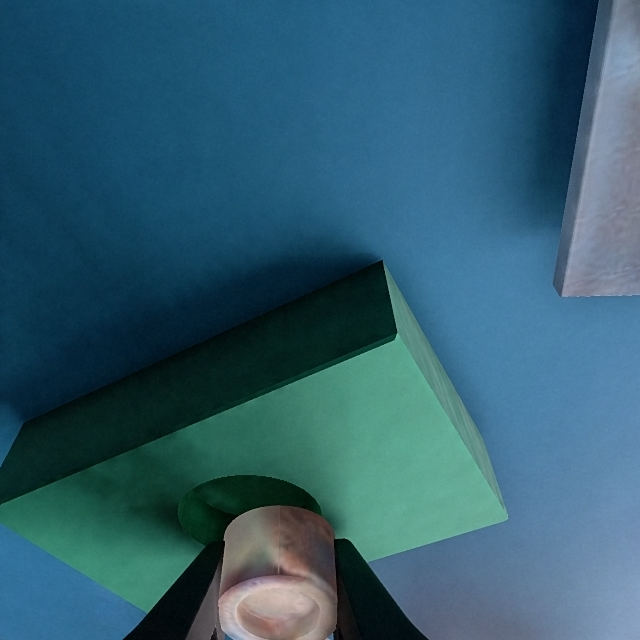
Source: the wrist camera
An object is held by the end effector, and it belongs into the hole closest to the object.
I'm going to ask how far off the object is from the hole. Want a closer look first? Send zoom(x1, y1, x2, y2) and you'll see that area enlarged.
zoom(80, 300, 420, 640)
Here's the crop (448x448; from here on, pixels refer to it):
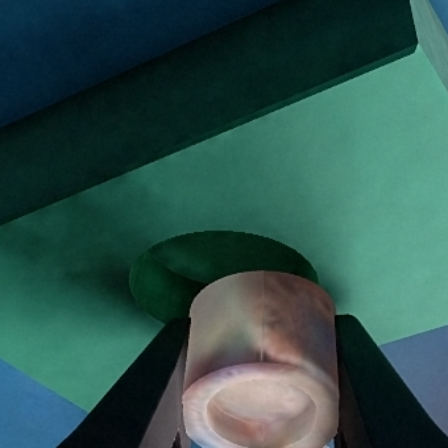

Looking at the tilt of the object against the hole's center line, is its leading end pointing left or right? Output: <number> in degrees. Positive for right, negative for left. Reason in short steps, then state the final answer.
Leading end at (263, 318)
10 mm back along its center line: (261, 381)
If it were straight, that would be at (261, 384)
The difference has a component of 0.1 px right
At about 7.24 px/mm, that's 0.1 / 7.24 = 0.0 mm
Its back end leans asin(0.0 / 10) = 0° that way
Answer: 0

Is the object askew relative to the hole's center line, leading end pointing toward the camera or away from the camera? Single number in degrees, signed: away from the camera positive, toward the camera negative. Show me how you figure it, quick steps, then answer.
If it were straight, the object would be seen about 60° from end-on
It's seen about 54° from end-on
Its back end leans 60 - 54 = 6° toward the camera, so its leading end points away from the camera
Answer: 6

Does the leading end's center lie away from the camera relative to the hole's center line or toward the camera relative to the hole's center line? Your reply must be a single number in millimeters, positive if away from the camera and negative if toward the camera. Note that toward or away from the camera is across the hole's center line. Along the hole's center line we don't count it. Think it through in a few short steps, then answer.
Leading end at (263, 318), hole at (224, 288)
Gap along the axis ≈ 1.1 mm
Pushed straight in, it lands at (263, 311)
Its miss has a component of 21.1 px away from the camera
Scale that way ≈ 3.79 px/mm
Offset = 21.1 / 3.79 = 5.6 mm
Answer: 5.6
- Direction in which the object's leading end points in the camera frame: [-0.03, -0.54, 0.84]
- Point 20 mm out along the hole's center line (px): (211, 433)
